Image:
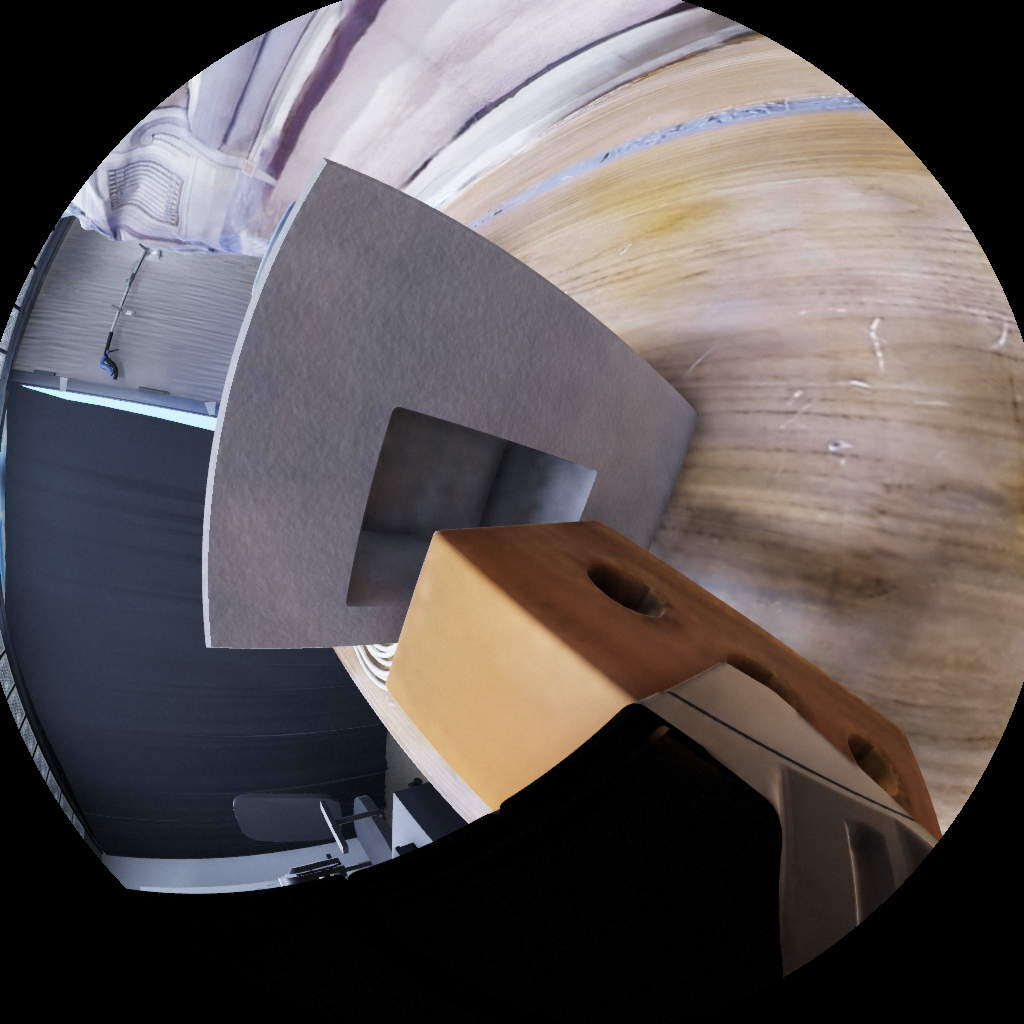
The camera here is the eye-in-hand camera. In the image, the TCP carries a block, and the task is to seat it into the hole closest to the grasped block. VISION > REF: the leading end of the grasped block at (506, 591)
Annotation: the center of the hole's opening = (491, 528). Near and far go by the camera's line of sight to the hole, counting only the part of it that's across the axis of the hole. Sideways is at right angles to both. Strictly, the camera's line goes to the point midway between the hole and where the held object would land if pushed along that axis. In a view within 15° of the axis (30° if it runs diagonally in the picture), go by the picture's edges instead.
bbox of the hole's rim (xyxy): [345, 405, 598, 606]
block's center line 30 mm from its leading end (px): (619, 685)
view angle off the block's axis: 65°
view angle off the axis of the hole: 44°
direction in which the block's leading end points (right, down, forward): [-0.69, -0.49, 0.54]
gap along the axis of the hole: 9 mm
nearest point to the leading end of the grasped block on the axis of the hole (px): (518, 546)
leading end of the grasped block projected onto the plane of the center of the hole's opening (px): (481, 570)
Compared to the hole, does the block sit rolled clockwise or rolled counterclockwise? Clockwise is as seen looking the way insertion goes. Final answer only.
counterclockwise
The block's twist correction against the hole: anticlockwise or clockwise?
The twist correction is clockwise.
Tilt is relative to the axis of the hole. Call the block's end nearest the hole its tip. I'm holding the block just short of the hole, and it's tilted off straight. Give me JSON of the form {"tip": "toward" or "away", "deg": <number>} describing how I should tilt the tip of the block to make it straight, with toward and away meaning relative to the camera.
{"tip": "away", "deg": 13}
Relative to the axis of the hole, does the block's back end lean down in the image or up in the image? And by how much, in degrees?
down, 2°
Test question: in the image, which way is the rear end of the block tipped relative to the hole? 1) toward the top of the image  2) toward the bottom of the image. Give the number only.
2
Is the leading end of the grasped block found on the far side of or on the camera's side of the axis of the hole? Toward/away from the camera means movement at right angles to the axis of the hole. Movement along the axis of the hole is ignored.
far side
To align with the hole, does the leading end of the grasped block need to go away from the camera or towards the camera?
towards
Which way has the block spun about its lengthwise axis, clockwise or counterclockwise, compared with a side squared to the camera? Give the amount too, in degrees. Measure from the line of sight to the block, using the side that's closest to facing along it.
counterclockwise, 33°
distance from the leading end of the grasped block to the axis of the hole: 10 mm
